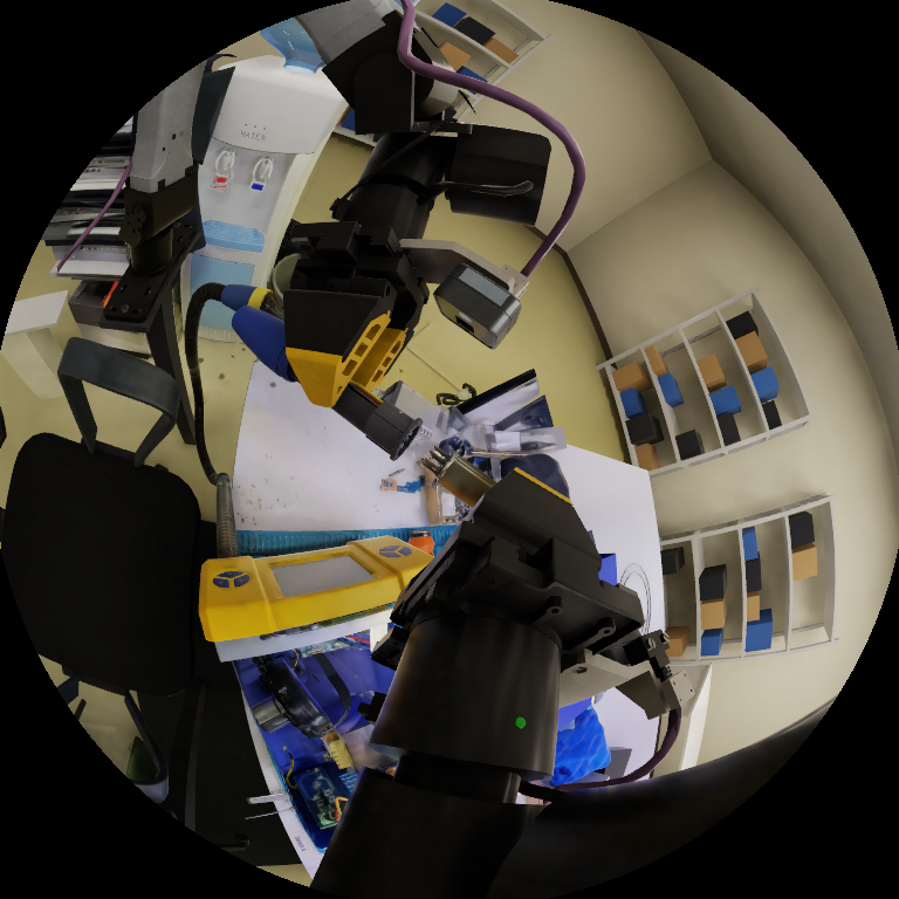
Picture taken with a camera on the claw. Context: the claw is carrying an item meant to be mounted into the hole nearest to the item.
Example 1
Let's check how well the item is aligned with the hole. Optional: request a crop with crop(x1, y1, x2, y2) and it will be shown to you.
crop(380, 370, 510, 500)
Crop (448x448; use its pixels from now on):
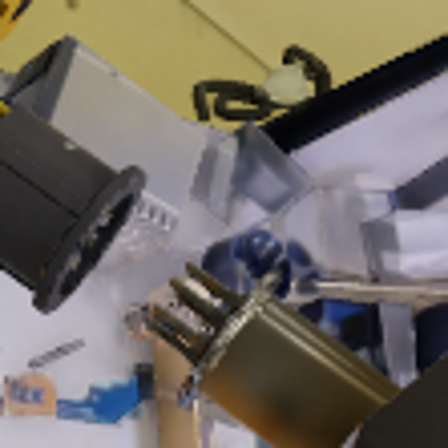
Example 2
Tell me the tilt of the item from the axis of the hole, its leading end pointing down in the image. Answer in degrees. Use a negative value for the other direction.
-1
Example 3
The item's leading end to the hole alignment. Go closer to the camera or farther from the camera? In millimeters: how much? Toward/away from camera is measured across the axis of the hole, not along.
Unclear from this view: probably between 5.0 mm closer and 15.0 mm farther. A closer look or another angle would help.
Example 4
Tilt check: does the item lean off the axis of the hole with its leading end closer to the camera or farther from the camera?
Farther
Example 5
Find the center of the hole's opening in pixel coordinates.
[96, 244]
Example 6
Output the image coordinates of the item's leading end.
[168, 292]
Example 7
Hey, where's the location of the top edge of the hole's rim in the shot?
[133, 194]
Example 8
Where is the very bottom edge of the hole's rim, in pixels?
[60, 295]
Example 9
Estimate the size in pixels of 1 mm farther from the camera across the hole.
0.9
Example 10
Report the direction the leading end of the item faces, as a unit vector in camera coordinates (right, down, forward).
[-0.80, -0.58, 0.13]
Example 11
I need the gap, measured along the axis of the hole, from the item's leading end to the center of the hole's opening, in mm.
14.7 mm
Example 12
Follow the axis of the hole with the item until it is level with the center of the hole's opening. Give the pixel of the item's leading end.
[99, 243]
